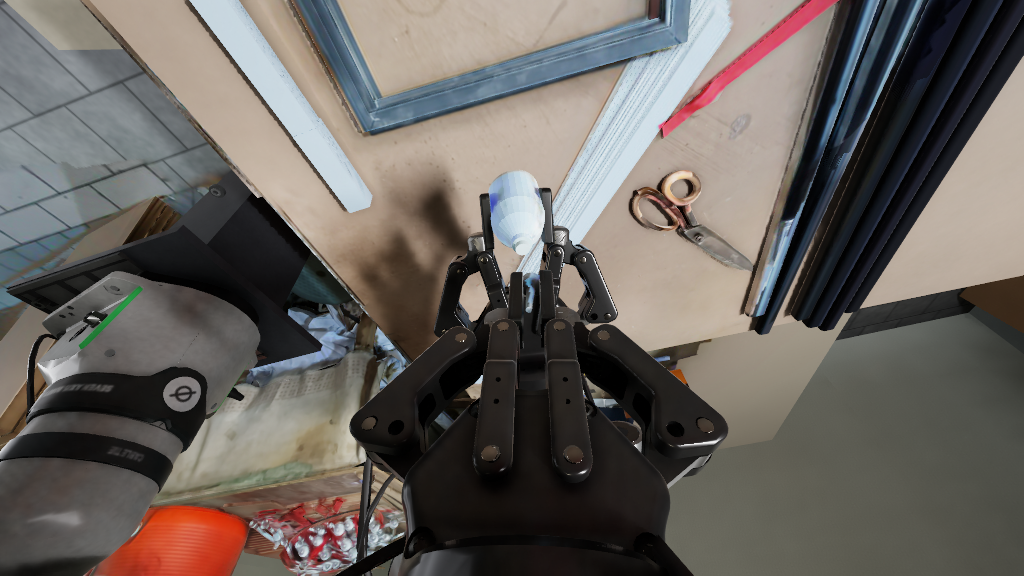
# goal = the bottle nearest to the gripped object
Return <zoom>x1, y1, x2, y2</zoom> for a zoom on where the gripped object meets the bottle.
<zoom>450, 190, 610, 350</zoom>
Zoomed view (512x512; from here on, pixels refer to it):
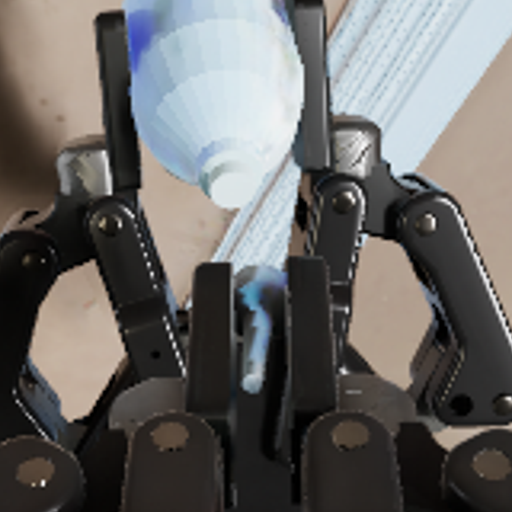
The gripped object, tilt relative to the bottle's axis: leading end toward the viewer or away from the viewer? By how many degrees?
Away, 22°
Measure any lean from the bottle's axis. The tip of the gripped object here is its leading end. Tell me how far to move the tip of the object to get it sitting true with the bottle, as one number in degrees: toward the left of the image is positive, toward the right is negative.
6°
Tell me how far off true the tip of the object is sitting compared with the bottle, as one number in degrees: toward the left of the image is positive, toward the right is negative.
-6°
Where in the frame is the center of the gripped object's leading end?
[260, 298]
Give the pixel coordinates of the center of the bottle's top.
[233, 190]
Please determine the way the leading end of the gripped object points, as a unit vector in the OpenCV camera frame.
[0.10, -0.40, 0.91]
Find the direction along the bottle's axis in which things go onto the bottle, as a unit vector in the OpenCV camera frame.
[-0.08, -0.70, 0.71]
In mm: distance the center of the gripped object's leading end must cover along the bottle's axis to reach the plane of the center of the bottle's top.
31 mm
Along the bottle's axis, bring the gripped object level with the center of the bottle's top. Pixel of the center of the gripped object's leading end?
[241, 189]
